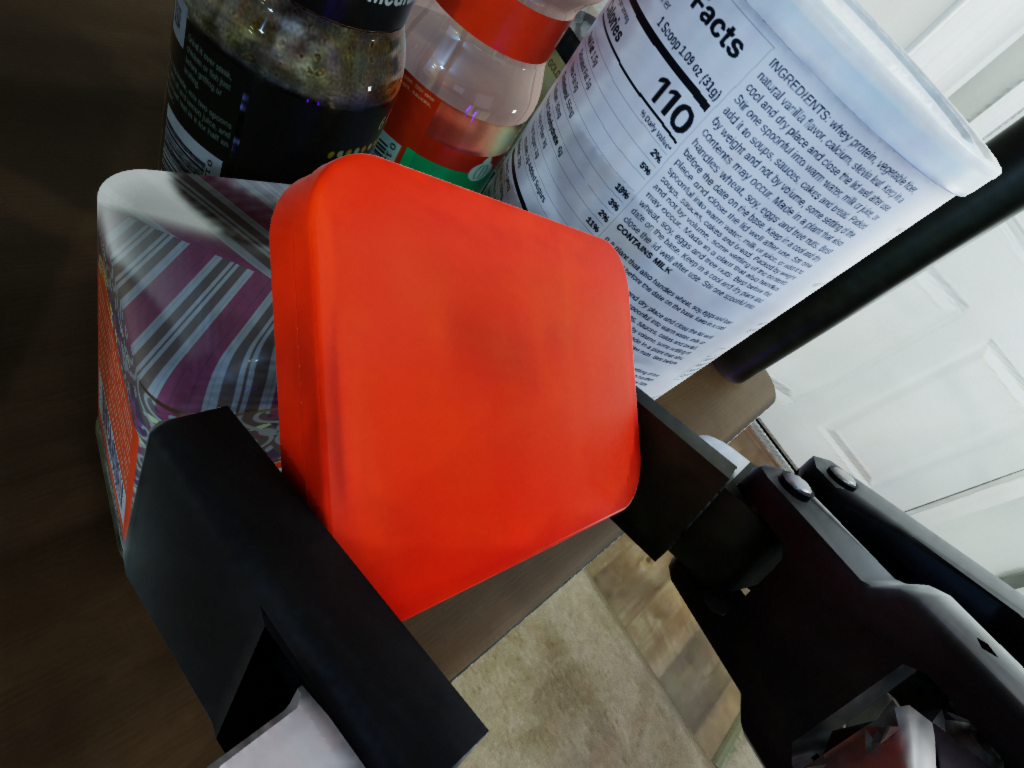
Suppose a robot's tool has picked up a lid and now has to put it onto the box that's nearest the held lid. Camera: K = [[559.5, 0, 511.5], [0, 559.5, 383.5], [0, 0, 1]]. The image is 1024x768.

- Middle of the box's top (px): (337, 282)
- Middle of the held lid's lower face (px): (491, 382)
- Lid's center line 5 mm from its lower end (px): (521, 380)
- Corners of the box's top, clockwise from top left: (83, 167), (440, 197), (526, 368), (155, 434)
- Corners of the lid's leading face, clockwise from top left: (259, 152), (592, 254), (608, 498), (291, 637)
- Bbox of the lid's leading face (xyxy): [259, 152, 608, 637]
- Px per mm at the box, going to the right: 6.1
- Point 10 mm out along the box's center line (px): (356, 243)
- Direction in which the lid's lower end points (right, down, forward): [-0.80, 0.05, 0.60]
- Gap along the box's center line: 19.7 mm
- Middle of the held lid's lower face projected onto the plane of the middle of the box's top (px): (431, 443)
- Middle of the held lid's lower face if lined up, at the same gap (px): (377, 199)

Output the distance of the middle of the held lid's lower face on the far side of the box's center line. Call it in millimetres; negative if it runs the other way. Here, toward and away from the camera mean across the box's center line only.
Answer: -17.7

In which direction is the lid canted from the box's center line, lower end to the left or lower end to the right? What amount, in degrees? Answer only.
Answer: 30° left

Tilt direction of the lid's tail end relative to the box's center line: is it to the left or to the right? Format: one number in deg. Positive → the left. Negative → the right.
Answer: -30

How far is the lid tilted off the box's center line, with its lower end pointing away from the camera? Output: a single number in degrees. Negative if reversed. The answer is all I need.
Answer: 10

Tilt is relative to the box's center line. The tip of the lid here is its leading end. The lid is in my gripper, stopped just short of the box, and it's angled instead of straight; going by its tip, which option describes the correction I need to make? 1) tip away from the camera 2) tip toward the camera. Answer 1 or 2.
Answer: 2

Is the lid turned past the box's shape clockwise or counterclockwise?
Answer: clockwise

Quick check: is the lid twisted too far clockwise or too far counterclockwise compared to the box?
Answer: clockwise

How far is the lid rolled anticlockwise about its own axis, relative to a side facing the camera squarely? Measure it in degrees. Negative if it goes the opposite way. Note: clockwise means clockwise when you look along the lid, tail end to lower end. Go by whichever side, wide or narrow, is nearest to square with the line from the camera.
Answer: -1
